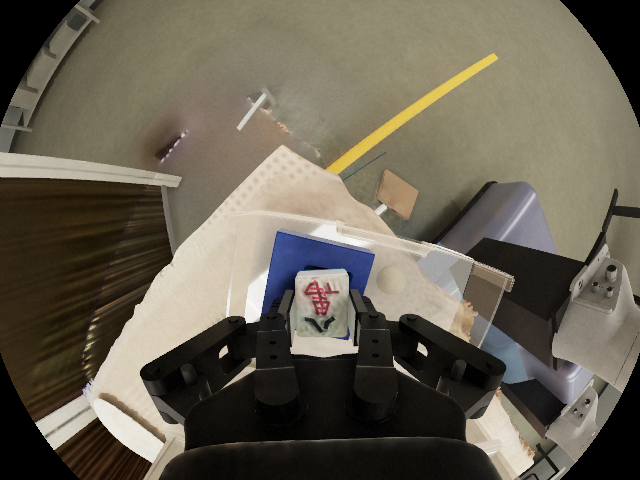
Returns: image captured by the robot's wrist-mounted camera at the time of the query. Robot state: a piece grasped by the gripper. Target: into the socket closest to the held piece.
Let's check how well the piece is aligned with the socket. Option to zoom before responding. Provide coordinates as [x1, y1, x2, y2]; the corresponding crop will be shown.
[260, 240, 380, 360]
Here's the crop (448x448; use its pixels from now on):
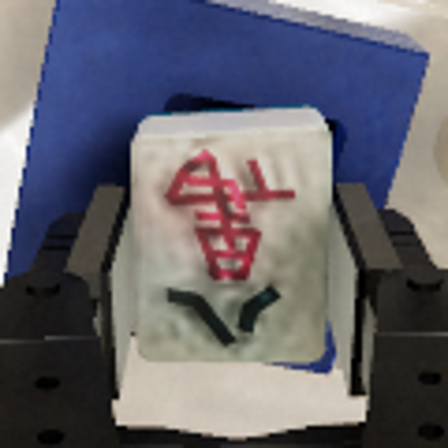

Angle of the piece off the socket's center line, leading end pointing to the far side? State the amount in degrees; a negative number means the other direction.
3

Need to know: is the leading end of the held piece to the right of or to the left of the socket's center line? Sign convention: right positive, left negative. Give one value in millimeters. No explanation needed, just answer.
-0.4

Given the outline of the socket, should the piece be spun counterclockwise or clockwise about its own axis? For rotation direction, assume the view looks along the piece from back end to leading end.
clockwise

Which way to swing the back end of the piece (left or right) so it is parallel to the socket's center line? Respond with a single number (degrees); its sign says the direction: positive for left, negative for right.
0

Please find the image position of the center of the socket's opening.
(232, 213)

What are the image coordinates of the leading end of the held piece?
(230, 217)

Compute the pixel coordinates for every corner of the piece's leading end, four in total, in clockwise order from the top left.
(139, 104), (320, 103), (315, 319), (144, 320)

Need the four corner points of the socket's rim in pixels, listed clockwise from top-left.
(169, 83), (350, 124), (288, 330), (120, 294)

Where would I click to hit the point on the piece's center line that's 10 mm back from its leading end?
(230, 235)

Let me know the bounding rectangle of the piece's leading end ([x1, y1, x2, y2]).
[139, 103, 320, 320]

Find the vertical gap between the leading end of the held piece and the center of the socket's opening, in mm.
1.8

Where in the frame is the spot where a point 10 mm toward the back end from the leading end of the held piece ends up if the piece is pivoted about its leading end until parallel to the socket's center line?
(230, 237)

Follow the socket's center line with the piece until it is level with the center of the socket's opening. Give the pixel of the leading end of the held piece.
(230, 213)

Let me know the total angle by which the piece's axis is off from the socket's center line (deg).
3

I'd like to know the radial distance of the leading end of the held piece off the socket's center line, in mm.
0.4
